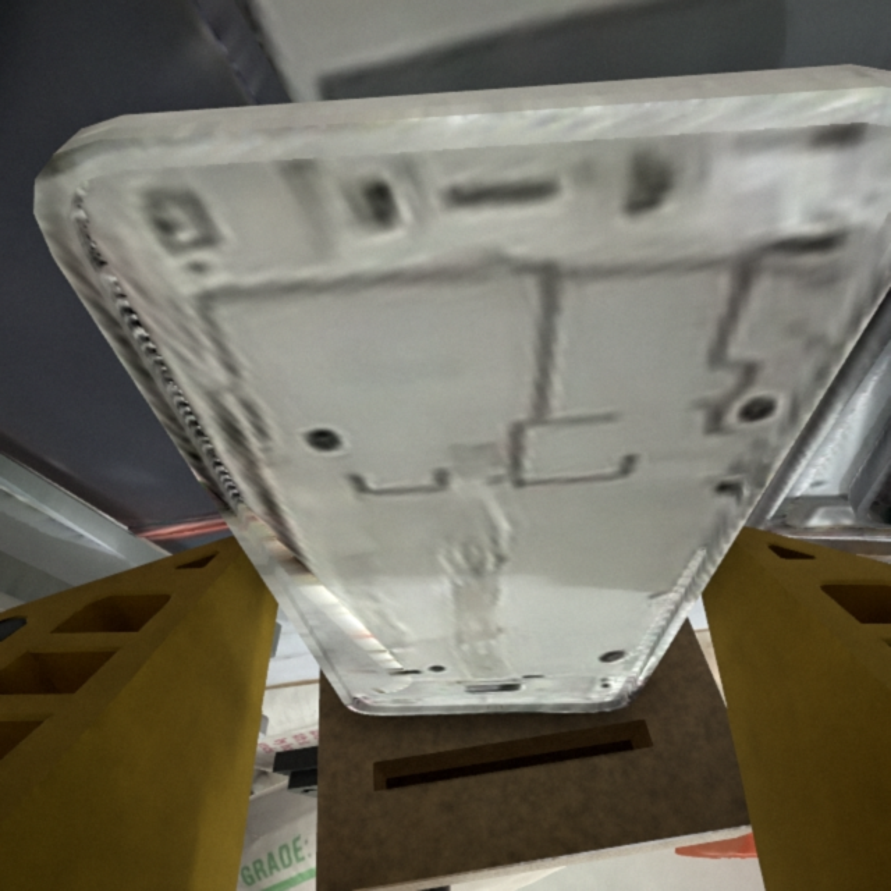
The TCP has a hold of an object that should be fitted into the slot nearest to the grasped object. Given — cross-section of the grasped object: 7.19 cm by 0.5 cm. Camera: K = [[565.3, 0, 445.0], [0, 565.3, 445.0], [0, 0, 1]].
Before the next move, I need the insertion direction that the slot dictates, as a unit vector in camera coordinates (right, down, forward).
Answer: [0.08, 0.64, 0.76]
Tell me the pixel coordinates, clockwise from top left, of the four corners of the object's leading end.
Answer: [368, 695], [609, 691], [613, 711], [366, 715]
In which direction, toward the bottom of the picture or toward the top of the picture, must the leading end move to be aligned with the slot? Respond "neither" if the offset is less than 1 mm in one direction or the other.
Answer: down
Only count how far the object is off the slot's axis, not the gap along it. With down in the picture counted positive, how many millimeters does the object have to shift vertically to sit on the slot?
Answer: 10 mm
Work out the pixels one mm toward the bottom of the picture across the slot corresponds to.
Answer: 4.3
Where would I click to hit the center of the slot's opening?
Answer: [512, 754]
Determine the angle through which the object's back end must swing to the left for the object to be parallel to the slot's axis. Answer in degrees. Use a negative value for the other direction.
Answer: 1
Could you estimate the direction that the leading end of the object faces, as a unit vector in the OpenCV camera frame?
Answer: [0.06, 0.65, 0.76]
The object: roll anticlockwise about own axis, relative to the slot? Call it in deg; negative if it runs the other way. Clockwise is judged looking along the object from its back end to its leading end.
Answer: -7
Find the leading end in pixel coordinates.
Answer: [487, 703]
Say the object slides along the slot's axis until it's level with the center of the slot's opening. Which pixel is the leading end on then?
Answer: [488, 713]
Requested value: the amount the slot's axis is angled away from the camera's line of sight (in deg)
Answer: 12°
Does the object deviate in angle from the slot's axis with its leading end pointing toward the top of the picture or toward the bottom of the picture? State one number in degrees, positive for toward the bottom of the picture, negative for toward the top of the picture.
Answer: 1
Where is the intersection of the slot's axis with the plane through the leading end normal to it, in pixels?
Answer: [512, 746]
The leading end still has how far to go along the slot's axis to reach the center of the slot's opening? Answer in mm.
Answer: Unclear from nearly end-on: about 4 to 22 mm. A side view would settle it.
